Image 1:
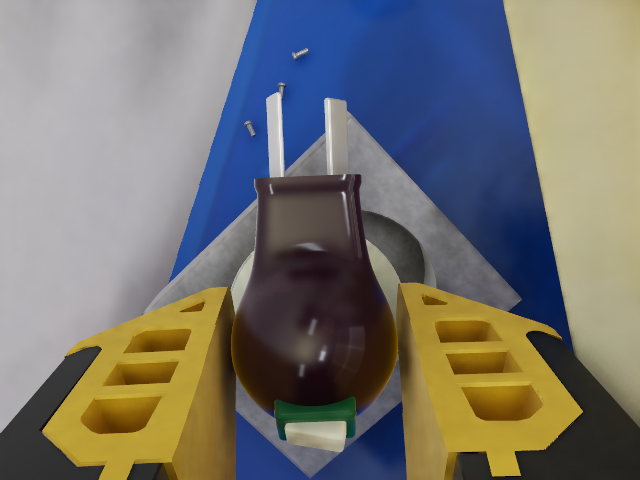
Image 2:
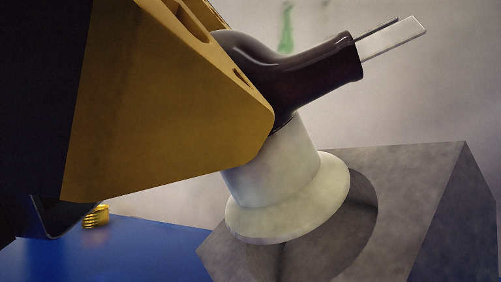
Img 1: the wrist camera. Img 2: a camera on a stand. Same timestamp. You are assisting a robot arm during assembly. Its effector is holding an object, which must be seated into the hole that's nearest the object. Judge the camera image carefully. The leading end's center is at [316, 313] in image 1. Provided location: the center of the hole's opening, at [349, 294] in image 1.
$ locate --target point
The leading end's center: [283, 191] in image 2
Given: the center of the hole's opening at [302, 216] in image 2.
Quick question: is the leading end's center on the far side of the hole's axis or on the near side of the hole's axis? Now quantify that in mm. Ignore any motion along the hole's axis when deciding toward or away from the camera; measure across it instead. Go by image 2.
9.8 mm to the far side
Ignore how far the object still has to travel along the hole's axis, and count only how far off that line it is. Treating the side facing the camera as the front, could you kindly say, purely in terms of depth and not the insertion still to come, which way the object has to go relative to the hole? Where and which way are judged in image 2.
Toward the front
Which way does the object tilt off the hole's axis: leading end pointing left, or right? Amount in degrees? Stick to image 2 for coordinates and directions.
11° left
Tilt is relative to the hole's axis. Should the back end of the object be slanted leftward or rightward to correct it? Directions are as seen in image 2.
It should be slanted leftward.
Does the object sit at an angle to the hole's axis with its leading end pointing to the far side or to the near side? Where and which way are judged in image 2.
far side
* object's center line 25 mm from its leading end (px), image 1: [315, 329]
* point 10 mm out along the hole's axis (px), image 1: [351, 306]
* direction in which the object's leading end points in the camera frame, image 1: [0.01, -0.04, 1.00]
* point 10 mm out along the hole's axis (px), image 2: [285, 196]
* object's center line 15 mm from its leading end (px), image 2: [267, 159]
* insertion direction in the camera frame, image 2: [0.61, 0.75, 0.24]
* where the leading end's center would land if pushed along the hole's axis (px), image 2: [293, 203]
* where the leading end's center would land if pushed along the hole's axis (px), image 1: [317, 305]
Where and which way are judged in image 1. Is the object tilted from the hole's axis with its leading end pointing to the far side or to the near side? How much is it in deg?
12° to the far side
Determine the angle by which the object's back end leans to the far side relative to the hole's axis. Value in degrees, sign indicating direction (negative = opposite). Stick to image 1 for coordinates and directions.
-12
